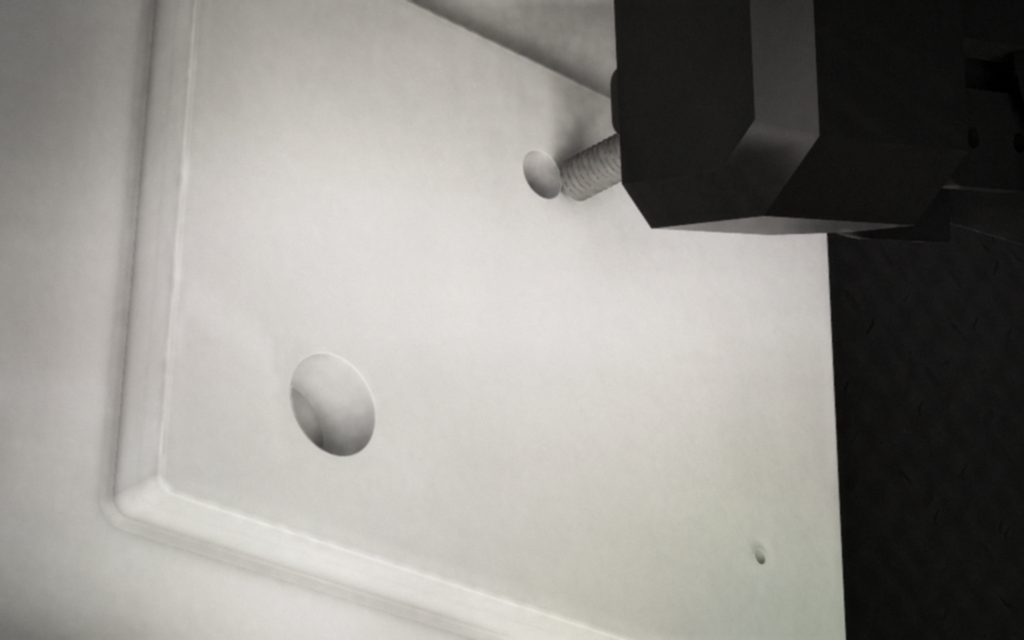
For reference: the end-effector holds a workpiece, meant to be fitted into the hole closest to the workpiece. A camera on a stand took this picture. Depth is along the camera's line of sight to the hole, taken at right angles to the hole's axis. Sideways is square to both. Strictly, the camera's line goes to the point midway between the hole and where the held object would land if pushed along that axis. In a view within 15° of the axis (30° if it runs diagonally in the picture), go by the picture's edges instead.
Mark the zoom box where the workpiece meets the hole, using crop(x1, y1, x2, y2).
crop(480, 100, 650, 270)
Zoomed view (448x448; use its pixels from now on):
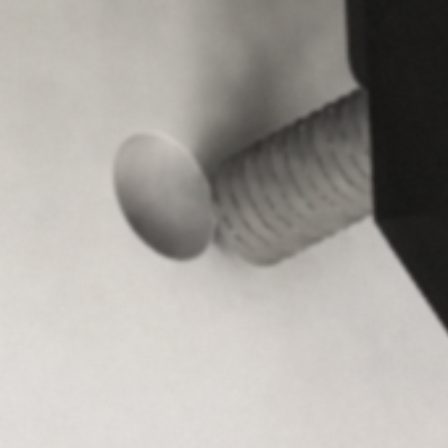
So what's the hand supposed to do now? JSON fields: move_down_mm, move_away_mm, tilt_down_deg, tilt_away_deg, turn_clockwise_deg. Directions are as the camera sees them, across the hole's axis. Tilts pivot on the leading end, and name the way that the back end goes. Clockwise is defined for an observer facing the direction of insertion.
{"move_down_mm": -3.7, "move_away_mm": -3.9, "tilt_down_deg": -1, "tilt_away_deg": -3, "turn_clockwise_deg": 0}
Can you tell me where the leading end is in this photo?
(249, 212)
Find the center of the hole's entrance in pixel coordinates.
(165, 195)
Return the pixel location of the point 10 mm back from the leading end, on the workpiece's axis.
(356, 156)
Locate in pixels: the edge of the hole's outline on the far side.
(204, 174)
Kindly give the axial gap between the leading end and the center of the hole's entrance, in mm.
2.4
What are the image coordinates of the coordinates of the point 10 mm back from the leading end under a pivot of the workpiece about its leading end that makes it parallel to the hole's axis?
(351, 157)
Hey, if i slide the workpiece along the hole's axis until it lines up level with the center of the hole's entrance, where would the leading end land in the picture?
(224, 225)
